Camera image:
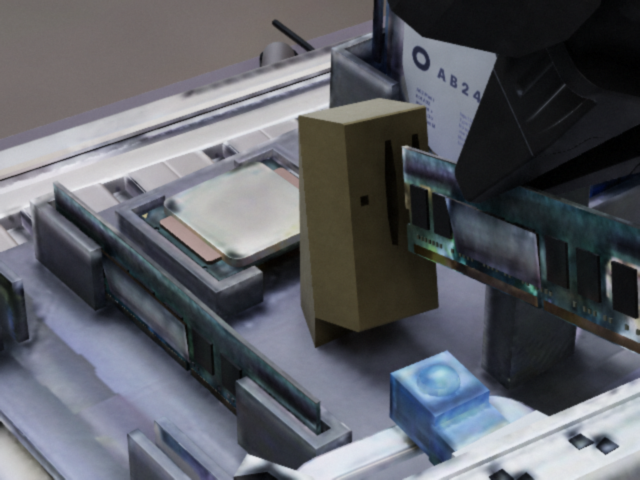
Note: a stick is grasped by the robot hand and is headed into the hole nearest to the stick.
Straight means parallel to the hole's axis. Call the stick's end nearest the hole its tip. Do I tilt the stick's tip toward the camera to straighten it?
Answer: Yes.
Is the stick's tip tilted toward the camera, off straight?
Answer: No.
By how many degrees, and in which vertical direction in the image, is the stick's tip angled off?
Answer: 4.2° up
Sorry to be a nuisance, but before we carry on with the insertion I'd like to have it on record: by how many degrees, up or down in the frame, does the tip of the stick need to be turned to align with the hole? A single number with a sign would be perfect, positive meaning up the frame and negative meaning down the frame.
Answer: -4.2°
